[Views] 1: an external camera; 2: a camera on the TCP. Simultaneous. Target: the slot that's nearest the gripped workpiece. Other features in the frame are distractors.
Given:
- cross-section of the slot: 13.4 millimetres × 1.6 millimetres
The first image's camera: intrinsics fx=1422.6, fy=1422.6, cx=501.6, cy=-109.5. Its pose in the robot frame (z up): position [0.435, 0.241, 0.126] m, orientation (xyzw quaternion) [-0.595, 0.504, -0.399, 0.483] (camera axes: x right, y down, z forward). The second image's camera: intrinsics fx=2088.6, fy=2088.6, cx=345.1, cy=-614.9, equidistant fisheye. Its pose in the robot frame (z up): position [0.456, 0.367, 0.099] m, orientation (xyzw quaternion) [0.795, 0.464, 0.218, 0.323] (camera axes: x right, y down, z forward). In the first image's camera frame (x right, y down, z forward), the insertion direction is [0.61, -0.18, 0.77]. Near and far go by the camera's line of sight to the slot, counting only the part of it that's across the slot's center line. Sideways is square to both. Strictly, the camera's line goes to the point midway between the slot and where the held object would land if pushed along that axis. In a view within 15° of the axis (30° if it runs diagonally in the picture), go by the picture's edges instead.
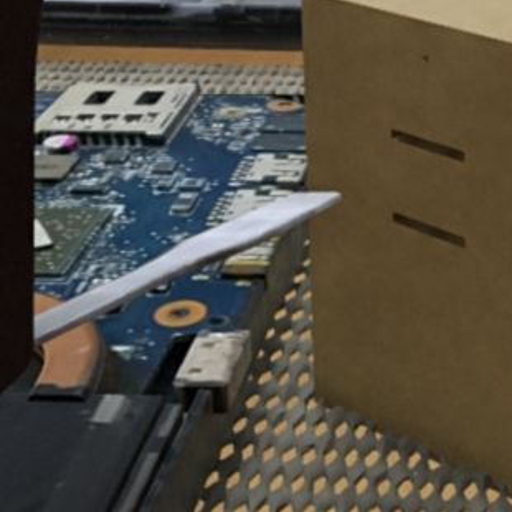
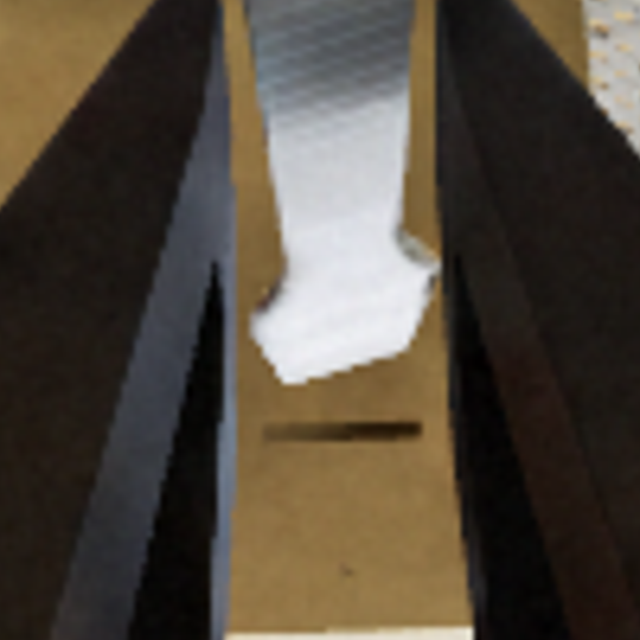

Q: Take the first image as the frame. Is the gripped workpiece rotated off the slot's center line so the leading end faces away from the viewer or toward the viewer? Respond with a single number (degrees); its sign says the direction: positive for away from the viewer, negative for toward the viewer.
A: 0

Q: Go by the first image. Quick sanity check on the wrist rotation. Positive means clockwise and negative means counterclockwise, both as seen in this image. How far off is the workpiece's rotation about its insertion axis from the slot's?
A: -18°

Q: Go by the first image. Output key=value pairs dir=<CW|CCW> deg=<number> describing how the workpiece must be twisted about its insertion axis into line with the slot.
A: dir=CW deg=18

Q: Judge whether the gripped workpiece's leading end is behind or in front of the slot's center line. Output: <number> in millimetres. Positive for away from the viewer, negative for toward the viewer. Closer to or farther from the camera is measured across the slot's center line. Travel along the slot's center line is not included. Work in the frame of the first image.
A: 0.5

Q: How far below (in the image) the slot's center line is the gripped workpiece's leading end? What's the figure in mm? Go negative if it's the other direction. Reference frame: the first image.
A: -0.2

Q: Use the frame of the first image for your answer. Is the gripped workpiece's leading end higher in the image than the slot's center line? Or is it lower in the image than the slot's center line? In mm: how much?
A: 0.2 mm higher

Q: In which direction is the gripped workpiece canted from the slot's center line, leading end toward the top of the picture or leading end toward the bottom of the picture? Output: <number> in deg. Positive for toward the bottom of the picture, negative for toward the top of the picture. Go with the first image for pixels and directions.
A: 0

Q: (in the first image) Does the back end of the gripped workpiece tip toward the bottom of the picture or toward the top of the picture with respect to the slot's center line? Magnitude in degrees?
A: 0°

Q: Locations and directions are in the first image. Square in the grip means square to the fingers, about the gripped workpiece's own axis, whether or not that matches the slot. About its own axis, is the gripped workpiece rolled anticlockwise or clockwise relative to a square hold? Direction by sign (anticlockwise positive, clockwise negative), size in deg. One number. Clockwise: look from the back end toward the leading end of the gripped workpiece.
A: 18
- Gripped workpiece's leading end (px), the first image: (322, 194)
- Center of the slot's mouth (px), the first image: (427, 145)
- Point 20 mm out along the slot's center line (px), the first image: (324, 195)
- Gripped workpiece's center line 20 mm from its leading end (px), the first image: (201, 252)
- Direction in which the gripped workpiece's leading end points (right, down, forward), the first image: [0.61, -0.17, 0.78]
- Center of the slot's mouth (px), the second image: (342, 432)
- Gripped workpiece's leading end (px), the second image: (346, 364)
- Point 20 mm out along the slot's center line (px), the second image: (338, 365)
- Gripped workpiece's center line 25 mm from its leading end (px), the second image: (340, 257)
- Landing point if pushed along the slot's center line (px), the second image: (348, 430)
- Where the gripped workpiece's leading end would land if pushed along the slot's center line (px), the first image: (423, 144)

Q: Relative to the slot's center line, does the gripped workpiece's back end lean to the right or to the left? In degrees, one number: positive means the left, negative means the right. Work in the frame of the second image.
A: 0
